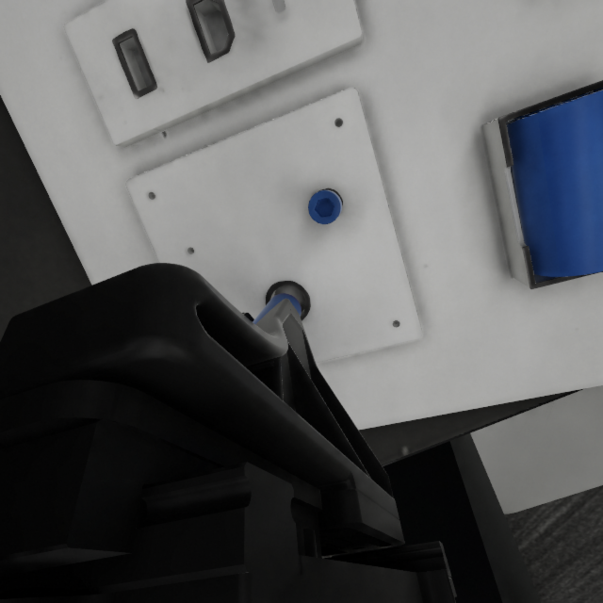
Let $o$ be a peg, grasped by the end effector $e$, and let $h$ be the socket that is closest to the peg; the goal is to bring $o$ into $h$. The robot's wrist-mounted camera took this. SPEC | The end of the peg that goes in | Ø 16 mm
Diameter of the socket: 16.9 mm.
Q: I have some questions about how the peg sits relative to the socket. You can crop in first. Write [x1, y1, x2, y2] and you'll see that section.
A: [240, 250, 340, 350]
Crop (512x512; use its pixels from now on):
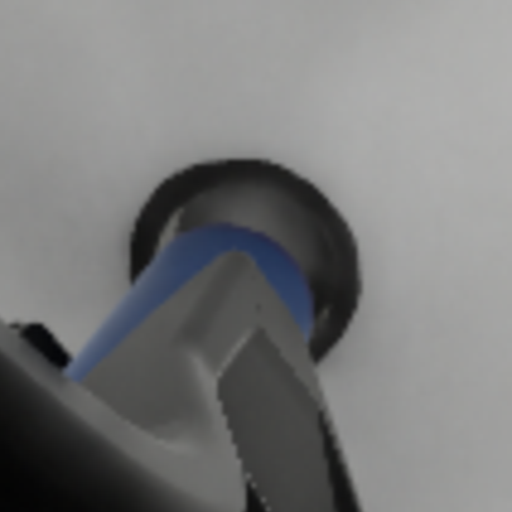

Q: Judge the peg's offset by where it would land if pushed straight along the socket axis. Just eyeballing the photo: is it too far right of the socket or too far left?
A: It's too far left.

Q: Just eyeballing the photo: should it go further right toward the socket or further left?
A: It should go further right.

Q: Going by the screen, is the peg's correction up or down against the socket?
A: The correction is up on the screen.

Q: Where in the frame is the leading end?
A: [227, 307]

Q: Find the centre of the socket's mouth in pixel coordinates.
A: [244, 273]

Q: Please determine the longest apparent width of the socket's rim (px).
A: 185

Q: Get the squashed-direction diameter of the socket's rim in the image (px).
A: 171

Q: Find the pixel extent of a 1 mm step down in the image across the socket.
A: 10.3

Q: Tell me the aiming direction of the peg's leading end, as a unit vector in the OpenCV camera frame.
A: [0.15, -0.28, 0.95]

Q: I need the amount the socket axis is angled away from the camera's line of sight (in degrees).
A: 21

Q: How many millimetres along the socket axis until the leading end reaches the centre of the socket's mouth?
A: 4.2 mm

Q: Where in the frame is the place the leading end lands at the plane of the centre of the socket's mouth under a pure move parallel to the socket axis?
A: [236, 292]
